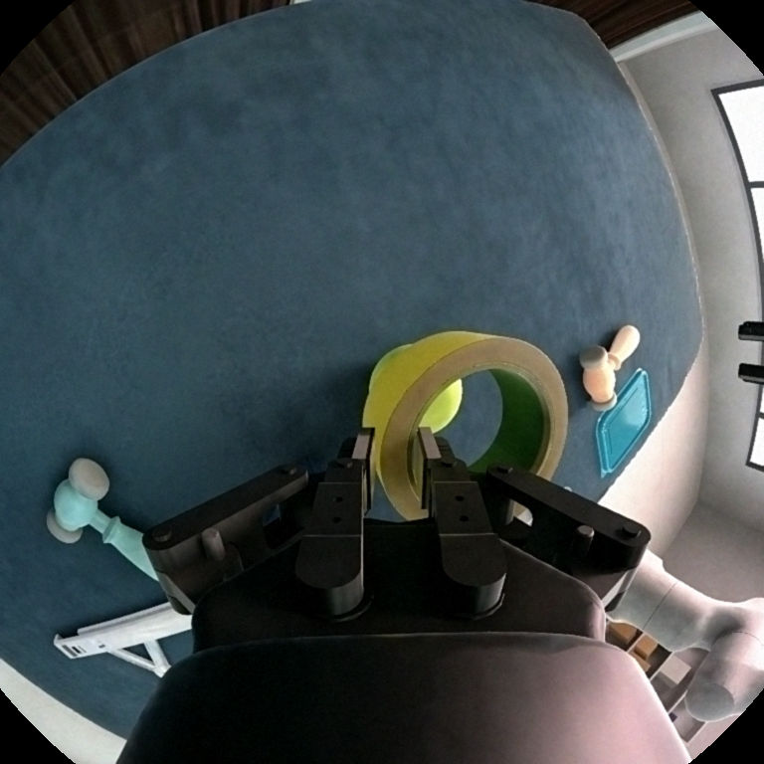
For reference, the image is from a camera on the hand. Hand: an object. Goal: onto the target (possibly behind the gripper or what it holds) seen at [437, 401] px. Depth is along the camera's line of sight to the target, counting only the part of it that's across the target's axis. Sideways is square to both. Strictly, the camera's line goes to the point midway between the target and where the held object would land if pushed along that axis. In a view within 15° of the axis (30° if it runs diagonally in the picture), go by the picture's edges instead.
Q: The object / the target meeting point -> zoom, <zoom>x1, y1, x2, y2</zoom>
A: <zoom>310, 300, 560, 550</zoom>
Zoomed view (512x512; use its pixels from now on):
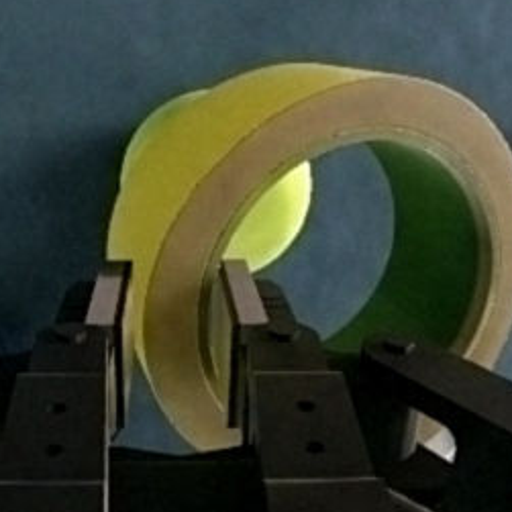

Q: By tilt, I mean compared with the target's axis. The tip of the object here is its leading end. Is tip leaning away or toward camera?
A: away

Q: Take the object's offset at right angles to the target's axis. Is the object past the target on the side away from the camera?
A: Yes

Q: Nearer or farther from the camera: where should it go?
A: nearer

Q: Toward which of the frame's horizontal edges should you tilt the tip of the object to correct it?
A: Toward the bottom edge

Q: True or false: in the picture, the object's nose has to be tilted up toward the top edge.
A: False
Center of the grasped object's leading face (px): (284, 239)
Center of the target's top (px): (261, 206)
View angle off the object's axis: 29°
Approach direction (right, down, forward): [-0.34, -0.19, 0.92]
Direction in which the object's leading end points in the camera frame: [-0.20, -0.19, 0.96]
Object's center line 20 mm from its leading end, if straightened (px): (322, 260)
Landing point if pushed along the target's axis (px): (265, 229)
